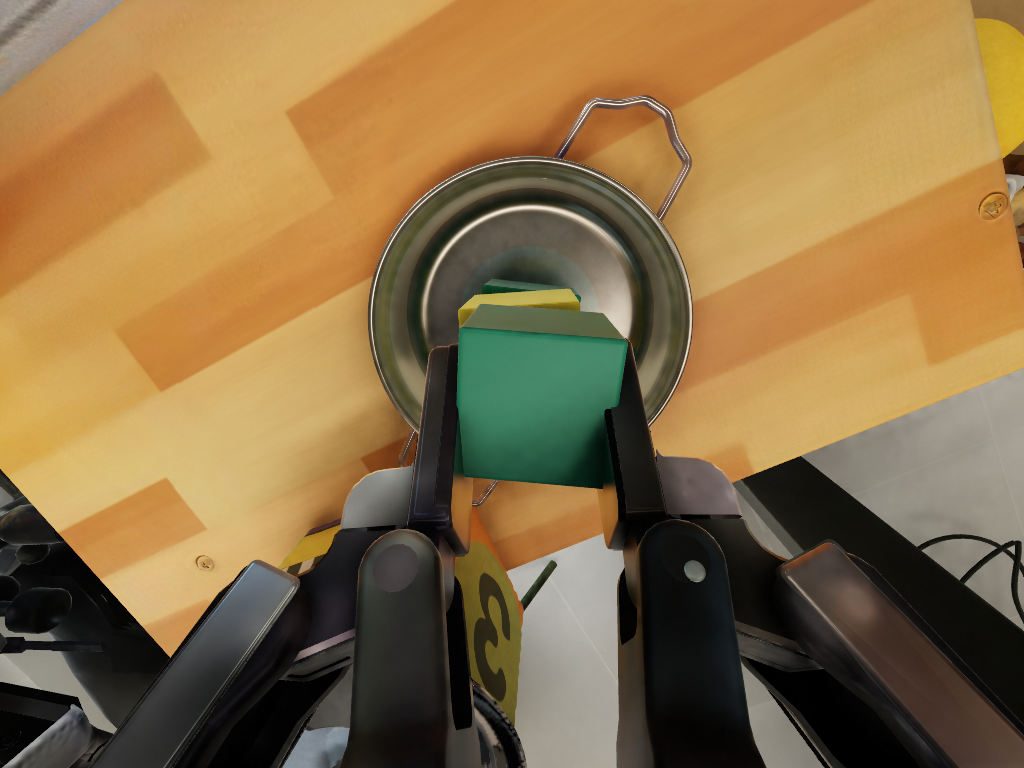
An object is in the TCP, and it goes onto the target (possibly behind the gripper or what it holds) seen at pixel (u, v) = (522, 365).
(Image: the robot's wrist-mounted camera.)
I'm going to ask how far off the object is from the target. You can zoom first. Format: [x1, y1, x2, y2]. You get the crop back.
[420, 240, 700, 520]
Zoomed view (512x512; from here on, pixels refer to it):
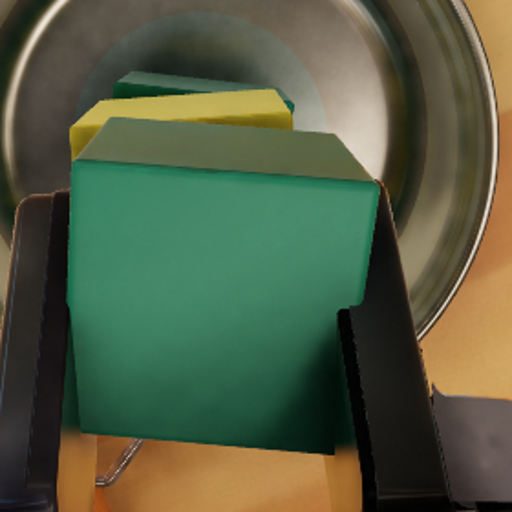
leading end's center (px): (212, 234)
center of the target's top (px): (187, 228)
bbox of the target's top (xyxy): [66, 110, 300, 336]
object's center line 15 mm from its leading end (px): (212, 270)
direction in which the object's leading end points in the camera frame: [0.05, -0.31, 0.95]
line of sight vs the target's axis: 15.0°
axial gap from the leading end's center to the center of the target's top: 1.2 mm
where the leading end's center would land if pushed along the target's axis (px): (212, 231)
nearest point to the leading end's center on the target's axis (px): (186, 231)

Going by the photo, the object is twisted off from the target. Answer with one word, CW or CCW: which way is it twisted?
CW

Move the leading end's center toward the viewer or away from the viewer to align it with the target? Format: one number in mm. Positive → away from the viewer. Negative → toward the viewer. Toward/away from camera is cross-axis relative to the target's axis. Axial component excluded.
-0.2

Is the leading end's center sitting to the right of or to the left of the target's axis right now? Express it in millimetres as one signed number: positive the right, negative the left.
+3.4

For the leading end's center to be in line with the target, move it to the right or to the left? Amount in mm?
3.4 mm left

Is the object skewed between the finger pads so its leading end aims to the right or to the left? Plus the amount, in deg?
1.8° right

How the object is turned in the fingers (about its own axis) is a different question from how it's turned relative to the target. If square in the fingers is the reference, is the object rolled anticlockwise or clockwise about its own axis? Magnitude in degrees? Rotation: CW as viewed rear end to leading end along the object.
7.3° clockwise

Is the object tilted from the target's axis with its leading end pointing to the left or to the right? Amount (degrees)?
0.1° right
